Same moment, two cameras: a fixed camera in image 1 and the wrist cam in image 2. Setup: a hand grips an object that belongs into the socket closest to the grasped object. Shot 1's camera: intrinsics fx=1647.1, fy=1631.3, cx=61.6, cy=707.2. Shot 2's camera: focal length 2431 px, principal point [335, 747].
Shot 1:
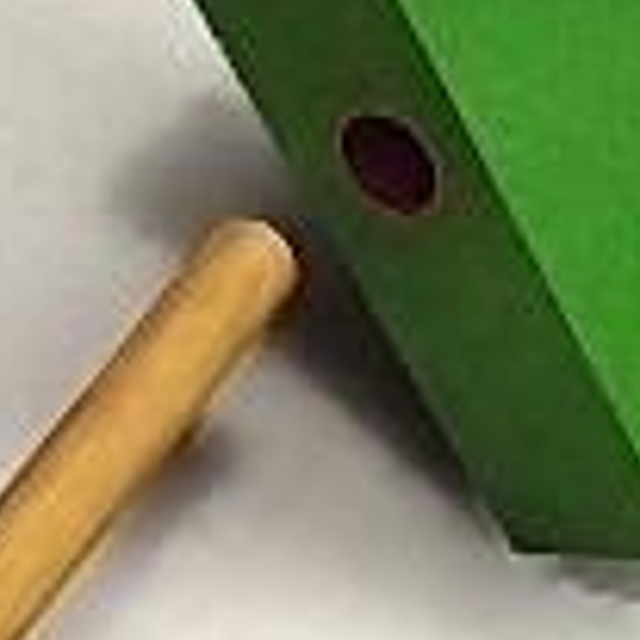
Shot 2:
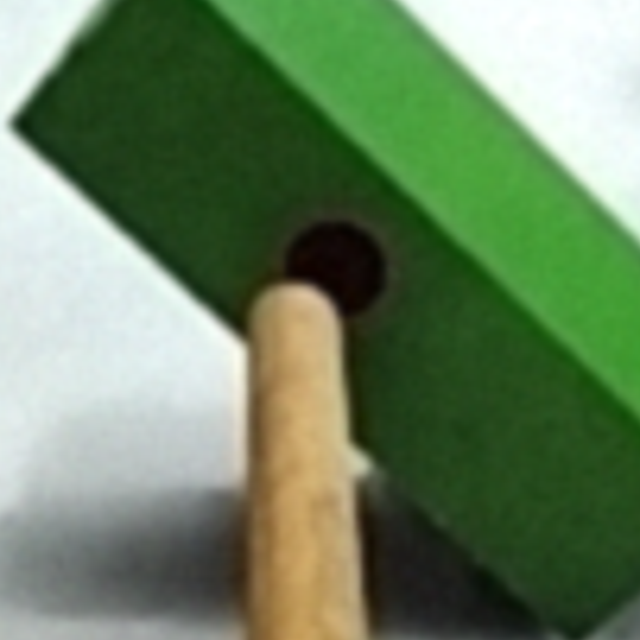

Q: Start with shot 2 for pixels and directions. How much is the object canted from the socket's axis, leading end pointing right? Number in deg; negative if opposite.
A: -7
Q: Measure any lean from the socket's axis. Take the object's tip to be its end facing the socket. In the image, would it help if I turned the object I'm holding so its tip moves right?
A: Yes
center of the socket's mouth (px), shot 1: [388, 164]
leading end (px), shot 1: [261, 248]
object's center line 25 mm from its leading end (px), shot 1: [91, 464]
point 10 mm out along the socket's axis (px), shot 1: [314, 235]
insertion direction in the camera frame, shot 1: [0.66, -0.69, 0.30]
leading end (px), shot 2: [292, 322]
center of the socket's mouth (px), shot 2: [335, 270]
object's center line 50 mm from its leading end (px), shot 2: [303, 578]
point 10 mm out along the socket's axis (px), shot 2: [324, 308]
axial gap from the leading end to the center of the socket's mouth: 1.39 cm
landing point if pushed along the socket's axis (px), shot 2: [309, 269]
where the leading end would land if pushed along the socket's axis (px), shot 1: [364, 149]
